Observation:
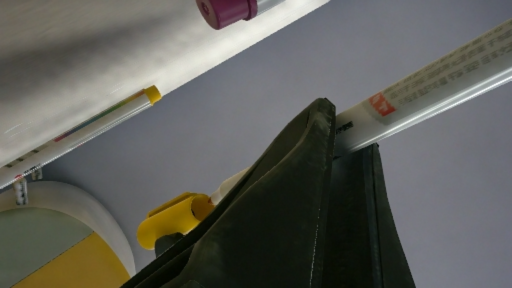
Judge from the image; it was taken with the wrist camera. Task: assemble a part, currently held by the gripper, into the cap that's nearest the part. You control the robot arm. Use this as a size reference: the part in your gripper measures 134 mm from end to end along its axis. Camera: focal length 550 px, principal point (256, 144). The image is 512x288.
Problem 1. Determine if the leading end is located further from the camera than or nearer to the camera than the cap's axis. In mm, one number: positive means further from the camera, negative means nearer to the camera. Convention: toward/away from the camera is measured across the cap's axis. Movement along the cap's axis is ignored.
+2.9
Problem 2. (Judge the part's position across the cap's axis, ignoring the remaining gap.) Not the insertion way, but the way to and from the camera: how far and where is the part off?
2.9 mm too far from the camera
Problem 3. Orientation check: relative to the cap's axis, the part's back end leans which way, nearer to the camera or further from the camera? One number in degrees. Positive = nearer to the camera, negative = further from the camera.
-0.1
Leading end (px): (208, 202)
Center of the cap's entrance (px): (202, 208)
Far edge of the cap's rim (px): (212, 203)
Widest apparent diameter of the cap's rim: 27 px
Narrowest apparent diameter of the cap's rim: 23 px
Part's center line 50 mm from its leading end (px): (302, 154)
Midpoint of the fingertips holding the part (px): (309, 150)
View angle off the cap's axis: 34.3°
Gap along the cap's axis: 0.8 mm
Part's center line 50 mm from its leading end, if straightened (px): (302, 154)
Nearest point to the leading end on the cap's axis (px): (204, 207)
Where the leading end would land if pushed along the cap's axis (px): (207, 202)
